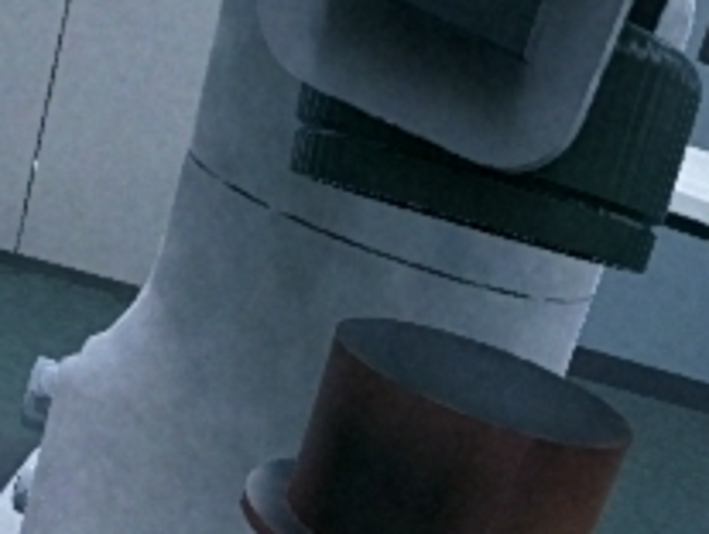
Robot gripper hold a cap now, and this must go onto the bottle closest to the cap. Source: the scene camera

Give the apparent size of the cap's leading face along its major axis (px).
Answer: 370 px
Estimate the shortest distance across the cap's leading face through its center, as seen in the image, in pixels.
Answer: 10 px
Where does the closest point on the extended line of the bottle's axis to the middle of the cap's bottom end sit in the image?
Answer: (531, 252)
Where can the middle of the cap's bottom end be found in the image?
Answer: (467, 224)
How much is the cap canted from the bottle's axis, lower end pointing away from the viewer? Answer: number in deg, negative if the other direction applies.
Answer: -10
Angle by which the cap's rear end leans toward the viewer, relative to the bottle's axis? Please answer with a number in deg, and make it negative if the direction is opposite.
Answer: -10
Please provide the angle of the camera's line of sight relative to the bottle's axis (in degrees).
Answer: 77°
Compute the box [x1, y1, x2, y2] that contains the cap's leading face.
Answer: [288, 171, 643, 275]
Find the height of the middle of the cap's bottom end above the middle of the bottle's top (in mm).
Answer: 10.4 mm
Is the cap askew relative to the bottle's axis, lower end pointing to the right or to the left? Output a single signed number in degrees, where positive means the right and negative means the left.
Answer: 5
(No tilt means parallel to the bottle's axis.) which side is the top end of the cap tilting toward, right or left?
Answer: left
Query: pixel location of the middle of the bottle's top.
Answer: (487, 379)
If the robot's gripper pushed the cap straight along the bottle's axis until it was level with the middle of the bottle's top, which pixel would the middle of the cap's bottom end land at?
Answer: (425, 351)
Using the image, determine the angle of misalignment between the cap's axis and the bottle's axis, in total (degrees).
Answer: 11°
